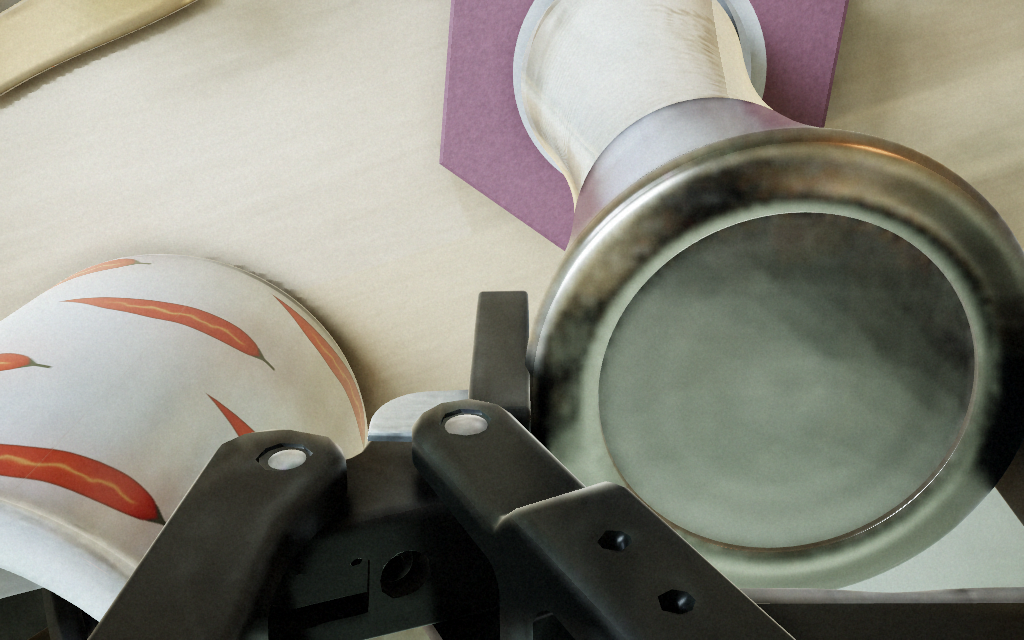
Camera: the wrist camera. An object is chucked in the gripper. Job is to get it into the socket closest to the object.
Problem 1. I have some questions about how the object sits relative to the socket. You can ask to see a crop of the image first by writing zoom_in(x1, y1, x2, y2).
zoom_in(330, 0, 900, 570)
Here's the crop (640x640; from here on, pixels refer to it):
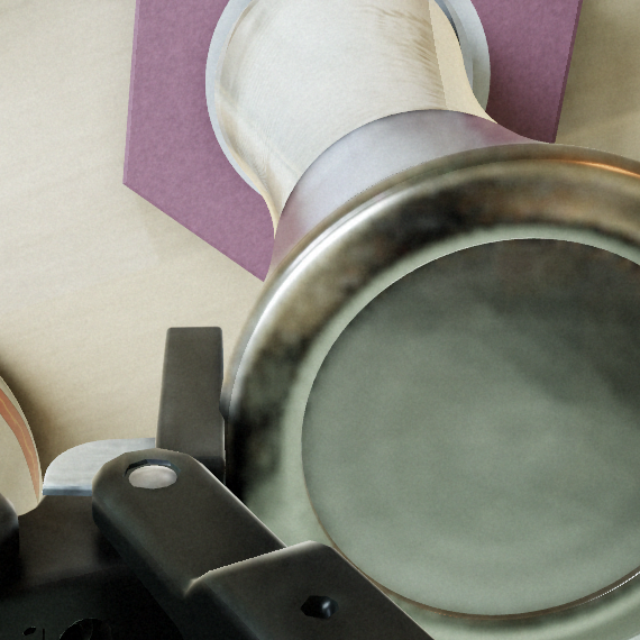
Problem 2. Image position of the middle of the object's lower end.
[338, 90]
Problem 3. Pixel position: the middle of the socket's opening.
[347, 83]
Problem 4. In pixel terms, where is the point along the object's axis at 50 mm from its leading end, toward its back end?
[362, 139]
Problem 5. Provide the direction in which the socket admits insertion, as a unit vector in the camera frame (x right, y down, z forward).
[0.04, -0.35, 0.93]
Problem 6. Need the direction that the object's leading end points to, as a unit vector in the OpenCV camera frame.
[0.00, -0.40, 0.92]
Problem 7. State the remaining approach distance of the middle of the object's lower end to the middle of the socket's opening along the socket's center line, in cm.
Unclear when looking along the axis: about 0.00 to 3.10 cm. A side view would settle it.
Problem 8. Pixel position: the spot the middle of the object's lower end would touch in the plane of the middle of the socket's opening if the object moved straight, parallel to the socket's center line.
[337, 88]
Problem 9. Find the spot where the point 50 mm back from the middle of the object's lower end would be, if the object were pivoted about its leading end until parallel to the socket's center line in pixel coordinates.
[353, 127]
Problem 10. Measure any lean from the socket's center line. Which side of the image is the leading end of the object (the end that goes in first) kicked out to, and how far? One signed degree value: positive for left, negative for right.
2°
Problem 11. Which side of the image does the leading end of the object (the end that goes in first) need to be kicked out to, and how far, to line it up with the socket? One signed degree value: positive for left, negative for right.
-2°
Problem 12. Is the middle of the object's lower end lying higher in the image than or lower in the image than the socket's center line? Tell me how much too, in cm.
Lower, 0.12 cm
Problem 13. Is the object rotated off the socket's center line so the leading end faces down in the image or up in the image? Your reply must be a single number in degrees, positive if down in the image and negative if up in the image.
-3
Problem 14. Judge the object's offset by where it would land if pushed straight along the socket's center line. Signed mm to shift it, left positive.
-2.2 mm
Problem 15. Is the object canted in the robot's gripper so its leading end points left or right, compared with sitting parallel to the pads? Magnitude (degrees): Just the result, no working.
0°
